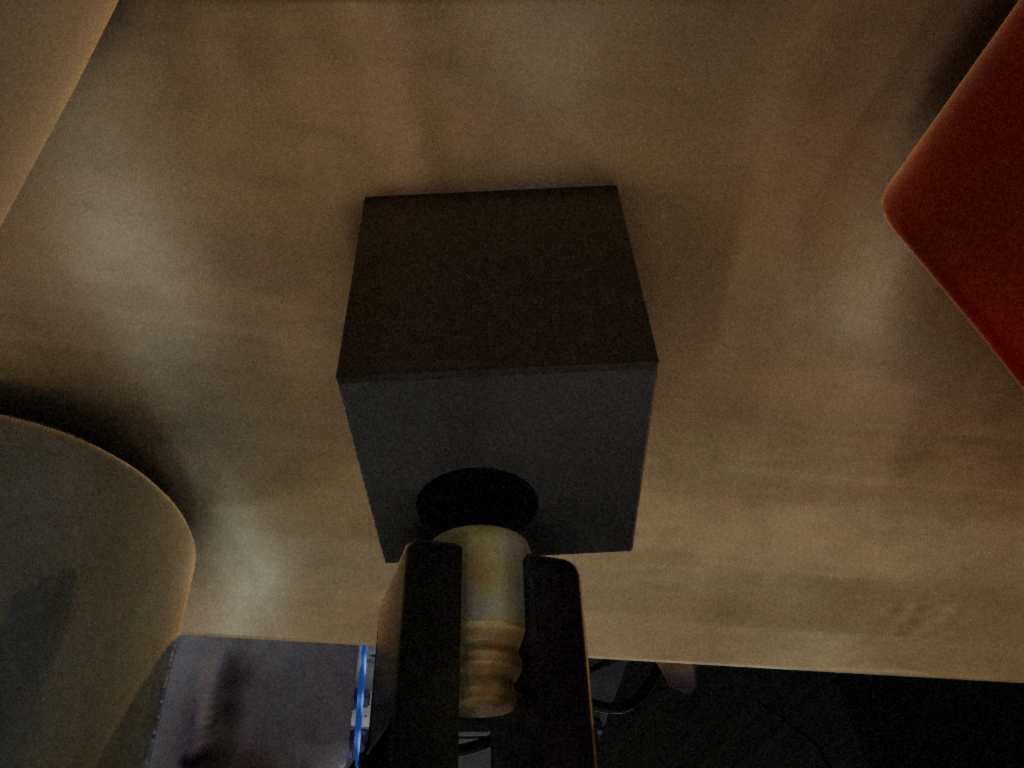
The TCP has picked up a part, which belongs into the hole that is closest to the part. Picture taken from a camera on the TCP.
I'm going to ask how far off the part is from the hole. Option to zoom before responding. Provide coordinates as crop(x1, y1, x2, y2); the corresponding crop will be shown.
crop(340, 370, 720, 750)
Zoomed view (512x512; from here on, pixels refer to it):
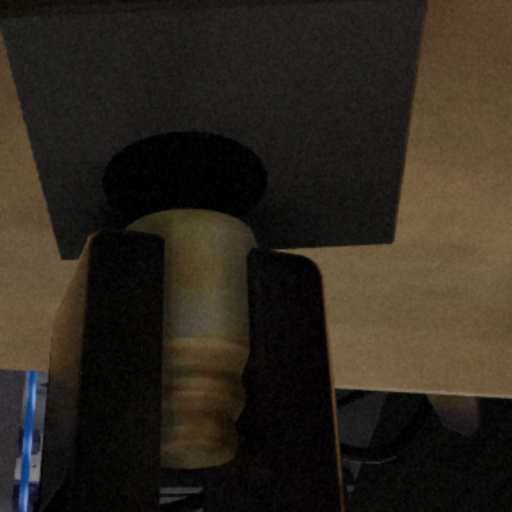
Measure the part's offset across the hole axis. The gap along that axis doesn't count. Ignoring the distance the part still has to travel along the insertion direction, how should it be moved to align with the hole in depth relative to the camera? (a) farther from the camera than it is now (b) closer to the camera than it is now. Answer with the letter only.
b
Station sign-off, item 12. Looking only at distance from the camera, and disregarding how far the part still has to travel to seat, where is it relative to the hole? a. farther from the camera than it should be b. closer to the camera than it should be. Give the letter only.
a
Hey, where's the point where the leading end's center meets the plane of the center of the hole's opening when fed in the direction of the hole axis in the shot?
(187, 210)
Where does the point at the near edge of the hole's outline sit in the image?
(184, 131)
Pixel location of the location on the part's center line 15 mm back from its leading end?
(187, 390)
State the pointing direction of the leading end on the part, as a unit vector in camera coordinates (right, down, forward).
[-0.02, -0.80, 0.60]
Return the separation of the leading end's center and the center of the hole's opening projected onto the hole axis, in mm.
3
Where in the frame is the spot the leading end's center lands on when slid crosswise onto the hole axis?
(185, 210)
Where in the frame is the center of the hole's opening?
(185, 183)
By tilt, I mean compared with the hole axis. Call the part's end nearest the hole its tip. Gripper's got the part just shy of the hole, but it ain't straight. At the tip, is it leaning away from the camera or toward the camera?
Toward
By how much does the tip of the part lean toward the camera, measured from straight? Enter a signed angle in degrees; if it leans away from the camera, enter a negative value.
7.9°
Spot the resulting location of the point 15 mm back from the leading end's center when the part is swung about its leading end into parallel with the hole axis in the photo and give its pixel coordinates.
(189, 381)
